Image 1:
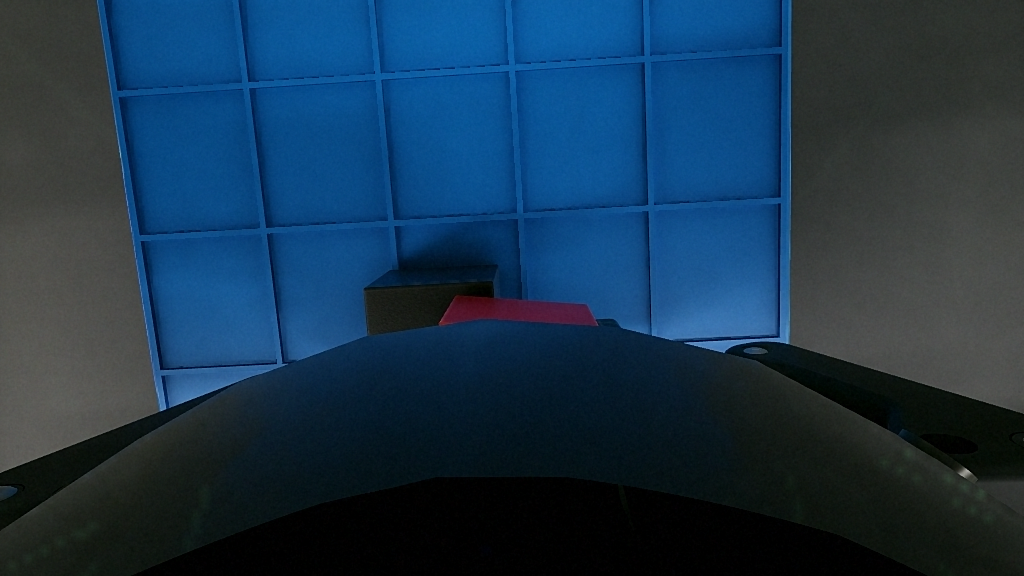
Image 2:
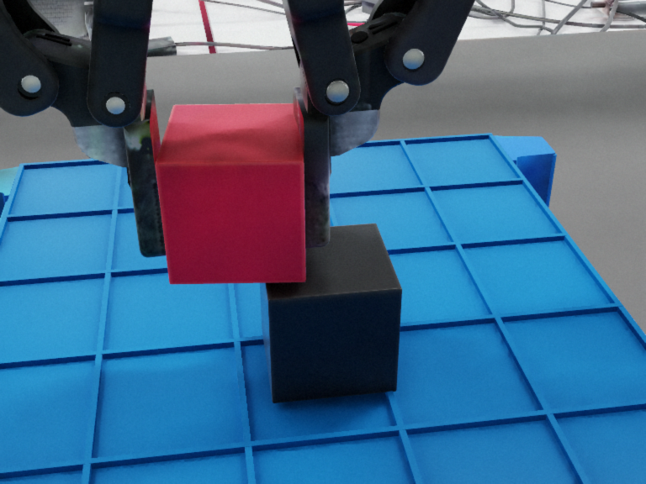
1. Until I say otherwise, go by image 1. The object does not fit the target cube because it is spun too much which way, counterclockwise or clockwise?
clockwise

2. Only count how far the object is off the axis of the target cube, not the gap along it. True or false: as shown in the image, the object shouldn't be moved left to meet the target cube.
False

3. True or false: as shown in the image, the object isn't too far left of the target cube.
True

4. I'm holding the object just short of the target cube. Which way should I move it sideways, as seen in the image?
Left.
